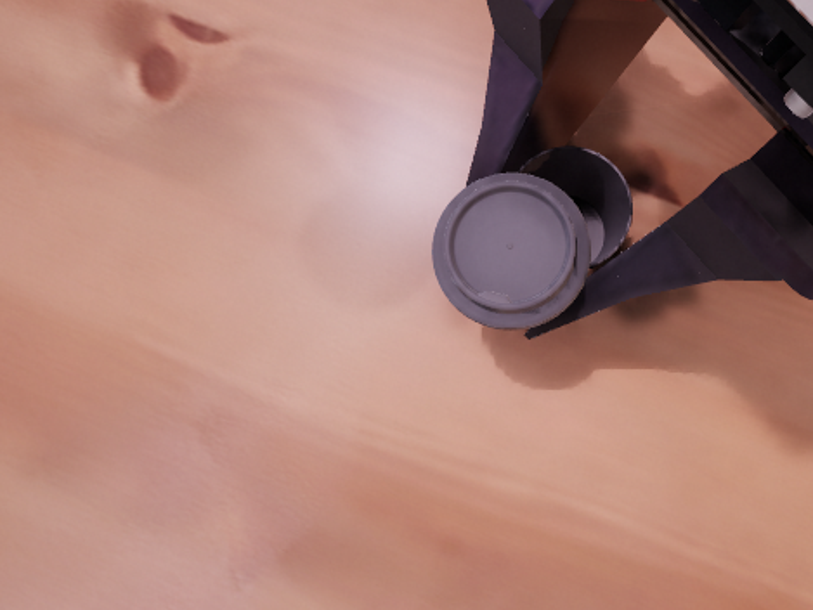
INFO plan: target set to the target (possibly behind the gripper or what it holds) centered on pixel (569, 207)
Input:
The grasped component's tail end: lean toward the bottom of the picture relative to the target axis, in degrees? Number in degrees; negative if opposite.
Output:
-4

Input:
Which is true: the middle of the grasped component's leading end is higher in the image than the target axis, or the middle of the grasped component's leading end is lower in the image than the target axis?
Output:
Lower

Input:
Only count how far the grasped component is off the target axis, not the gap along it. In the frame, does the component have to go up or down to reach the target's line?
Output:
It has to go up in the frame.
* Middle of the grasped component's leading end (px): [511, 251]
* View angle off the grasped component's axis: 13 degrees
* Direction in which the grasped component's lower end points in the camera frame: [0.02, 0.16, 0.99]

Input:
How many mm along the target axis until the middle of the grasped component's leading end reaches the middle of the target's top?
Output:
Hard to tell from nearly end-on: about 2 to 22 mm. A side view would settle it.
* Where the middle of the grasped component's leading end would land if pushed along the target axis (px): [513, 256]
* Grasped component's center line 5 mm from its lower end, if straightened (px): [510, 248]
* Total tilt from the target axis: 4 degrees
